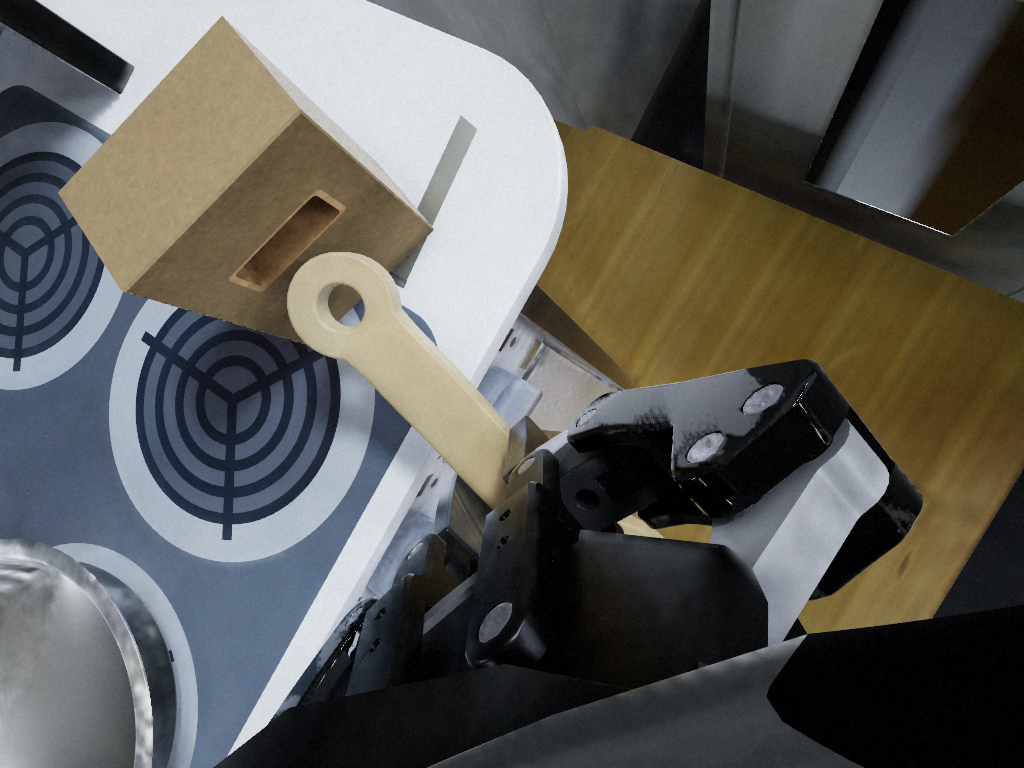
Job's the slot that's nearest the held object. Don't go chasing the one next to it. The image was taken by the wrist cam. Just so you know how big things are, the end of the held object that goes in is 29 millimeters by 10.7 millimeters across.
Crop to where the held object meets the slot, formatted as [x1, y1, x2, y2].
[140, 120, 560, 540]
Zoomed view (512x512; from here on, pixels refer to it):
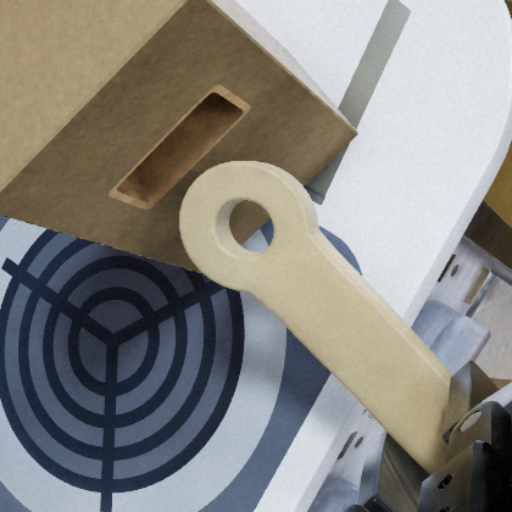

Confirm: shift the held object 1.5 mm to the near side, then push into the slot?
Not yet. Tilt the held object's tail end 7 deg left and 21 deg to the near side, pivoting on its leading end. Then make that move, and guide it straight in.
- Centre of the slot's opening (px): (181, 150)
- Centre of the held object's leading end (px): (202, 178)
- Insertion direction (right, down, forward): [-0.62, -0.75, 0.25]
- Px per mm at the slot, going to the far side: 2.8
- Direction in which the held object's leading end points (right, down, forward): [-0.68, -0.72, -0.13]
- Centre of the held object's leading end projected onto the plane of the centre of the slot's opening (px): (183, 153)
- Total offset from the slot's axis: 1.5 mm
